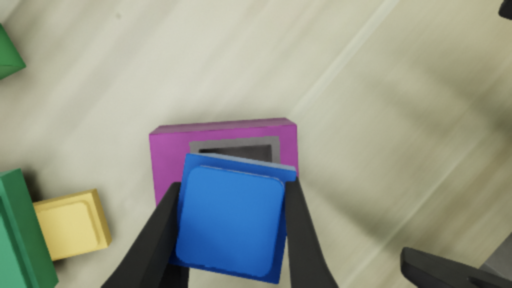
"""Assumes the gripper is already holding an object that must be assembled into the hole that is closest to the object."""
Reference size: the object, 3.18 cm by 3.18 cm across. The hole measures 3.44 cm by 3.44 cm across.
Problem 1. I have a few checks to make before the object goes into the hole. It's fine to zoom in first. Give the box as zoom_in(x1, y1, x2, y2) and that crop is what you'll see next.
zoom_in(130, 68, 350, 288)
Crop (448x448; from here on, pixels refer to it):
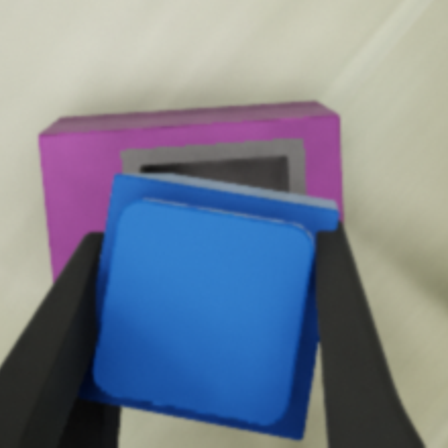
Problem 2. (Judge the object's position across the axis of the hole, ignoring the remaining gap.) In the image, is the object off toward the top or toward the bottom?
Top
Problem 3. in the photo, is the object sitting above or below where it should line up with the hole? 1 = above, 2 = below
1
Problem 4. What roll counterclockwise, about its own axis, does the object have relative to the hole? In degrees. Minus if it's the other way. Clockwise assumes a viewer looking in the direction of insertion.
-12
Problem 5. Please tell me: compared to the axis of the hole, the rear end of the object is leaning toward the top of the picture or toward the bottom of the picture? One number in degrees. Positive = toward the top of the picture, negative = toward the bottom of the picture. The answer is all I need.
11
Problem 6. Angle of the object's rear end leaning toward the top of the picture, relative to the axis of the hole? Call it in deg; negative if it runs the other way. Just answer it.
11
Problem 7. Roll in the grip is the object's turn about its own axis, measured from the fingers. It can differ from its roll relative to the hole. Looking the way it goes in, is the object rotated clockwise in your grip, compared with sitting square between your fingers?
Yes
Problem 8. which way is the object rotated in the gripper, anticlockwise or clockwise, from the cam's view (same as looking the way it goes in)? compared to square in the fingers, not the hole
clockwise
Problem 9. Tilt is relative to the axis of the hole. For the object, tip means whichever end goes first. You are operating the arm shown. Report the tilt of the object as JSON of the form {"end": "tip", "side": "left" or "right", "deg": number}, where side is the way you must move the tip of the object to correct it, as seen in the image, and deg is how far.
{"end": "tip", "side": "left", "deg": 10}
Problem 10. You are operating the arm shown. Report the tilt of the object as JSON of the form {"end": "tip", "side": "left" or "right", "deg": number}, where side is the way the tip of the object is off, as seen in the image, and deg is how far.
{"end": "tip", "side": "right", "deg": 10}
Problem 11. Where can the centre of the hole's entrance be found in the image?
(218, 232)
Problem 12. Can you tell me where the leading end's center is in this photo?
(237, 271)
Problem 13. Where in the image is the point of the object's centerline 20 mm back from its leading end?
(223, 286)
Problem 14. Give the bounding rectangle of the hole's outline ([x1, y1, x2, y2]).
[139, 155, 294, 308]
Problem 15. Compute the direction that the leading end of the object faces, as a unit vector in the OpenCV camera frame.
[0.09, 0.02, 1.00]
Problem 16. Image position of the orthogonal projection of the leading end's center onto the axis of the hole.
(228, 288)
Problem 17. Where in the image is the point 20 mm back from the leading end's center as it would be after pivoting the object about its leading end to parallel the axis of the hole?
(246, 309)
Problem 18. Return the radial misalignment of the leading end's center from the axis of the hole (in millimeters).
3.6
